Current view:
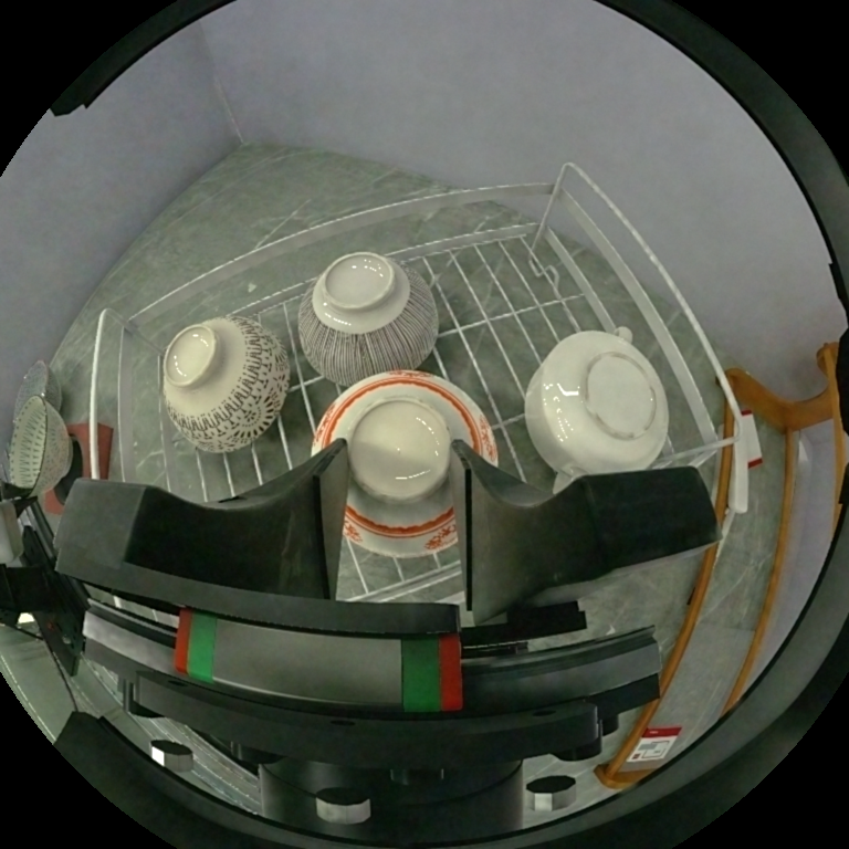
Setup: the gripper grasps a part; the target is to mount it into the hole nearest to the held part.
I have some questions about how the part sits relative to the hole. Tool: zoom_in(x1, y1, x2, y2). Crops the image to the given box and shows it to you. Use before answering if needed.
zoom_in(0, 410, 150, 560)
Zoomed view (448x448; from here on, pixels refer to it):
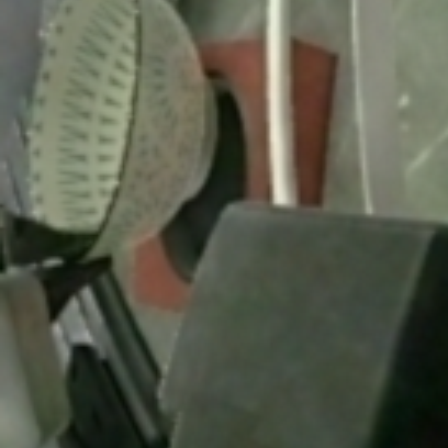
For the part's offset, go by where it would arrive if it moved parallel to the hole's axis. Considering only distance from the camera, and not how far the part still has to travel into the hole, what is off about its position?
It is too far from the camera
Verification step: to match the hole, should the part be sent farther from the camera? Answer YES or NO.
NO
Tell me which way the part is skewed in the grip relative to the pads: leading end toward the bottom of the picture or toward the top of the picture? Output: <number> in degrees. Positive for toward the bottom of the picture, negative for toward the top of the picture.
14
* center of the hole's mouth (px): (199, 177)
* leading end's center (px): (188, 136)
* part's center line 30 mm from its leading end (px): (135, 121)
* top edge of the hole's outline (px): (214, 79)
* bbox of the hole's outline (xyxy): [158, 79, 246, 276]
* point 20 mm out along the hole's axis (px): (163, 168)
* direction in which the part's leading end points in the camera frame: [-0.02, 0.24, 0.97]
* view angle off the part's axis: 60 degrees
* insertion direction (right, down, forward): [-0.02, 0.25, 0.97]
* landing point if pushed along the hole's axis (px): (190, 136)
